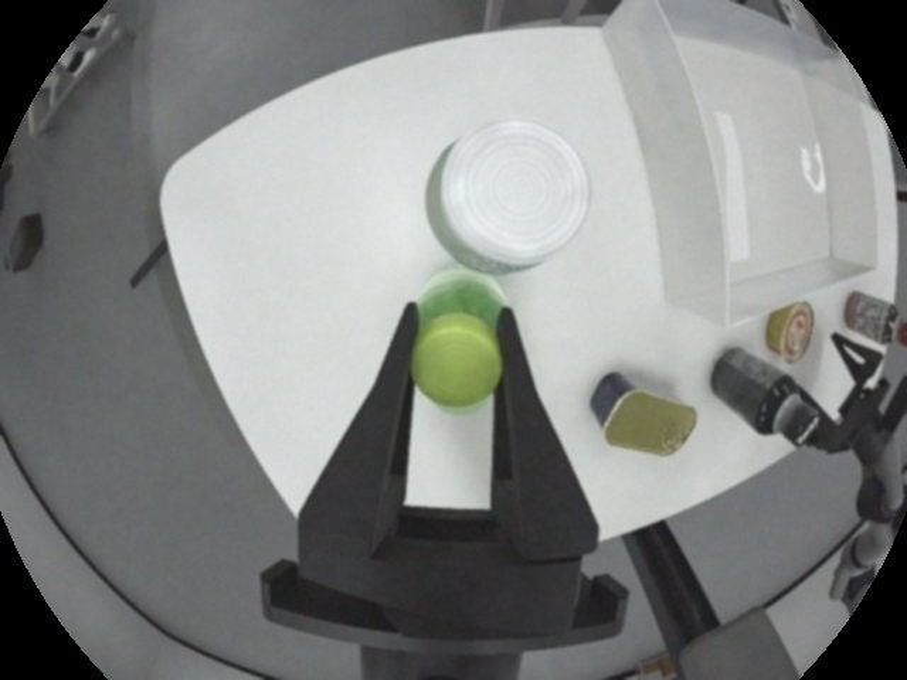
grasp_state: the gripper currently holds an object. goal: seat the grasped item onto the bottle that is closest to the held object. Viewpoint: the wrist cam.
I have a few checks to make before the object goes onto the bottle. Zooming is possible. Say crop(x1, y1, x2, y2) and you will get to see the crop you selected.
crop(310, 210, 570, 470)
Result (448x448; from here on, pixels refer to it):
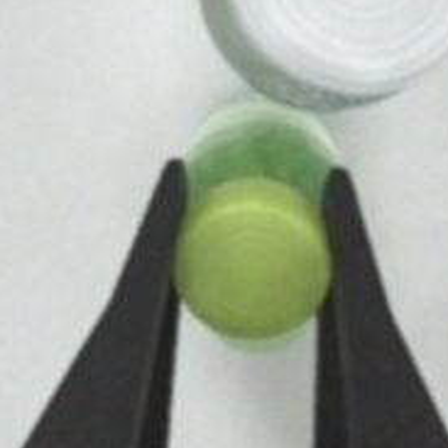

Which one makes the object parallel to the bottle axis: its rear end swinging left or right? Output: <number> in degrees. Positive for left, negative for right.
-1

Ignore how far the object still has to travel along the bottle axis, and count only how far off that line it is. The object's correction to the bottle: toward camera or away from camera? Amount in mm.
Away from camera, 16.6 mm.

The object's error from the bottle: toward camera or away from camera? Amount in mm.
Toward camera, 16.6 mm.

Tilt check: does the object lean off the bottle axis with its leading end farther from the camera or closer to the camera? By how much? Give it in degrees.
1 degree closer
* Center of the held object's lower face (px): x=252, y=249
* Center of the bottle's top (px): x=258, y=306
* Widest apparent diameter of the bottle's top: 114 px
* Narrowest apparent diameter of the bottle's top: 100 px
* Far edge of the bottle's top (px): x=258, y=354
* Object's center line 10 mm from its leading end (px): x=251, y=270
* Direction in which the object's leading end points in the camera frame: [0.03, -0.34, 0.94]
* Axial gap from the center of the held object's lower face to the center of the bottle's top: 7.4 mm
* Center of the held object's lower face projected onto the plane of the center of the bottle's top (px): x=252, y=237
